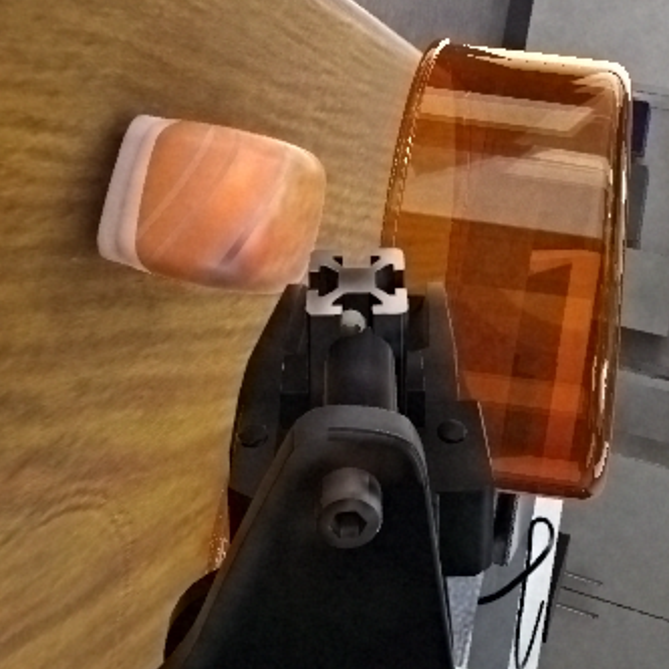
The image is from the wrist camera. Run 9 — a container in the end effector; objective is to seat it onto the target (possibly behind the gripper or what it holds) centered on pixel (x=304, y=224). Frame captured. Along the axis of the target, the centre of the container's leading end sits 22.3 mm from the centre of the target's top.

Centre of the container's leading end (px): x=421, y=249
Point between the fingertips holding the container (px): x=359, y=408
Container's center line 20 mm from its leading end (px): x=520, y=261
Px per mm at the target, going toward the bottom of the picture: 5.1
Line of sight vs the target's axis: 70 degrees
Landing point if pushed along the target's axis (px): x=319, y=226
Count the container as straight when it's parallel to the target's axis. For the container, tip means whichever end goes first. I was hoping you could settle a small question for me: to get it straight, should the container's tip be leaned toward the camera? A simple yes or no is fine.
No
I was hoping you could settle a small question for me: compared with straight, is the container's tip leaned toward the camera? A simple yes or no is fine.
Yes
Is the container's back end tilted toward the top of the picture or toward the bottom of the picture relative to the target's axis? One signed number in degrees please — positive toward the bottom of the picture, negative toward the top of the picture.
-5
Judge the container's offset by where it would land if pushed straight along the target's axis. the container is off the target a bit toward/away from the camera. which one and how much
away, 9 mm
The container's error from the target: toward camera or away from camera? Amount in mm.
Away from camera, 9 mm.
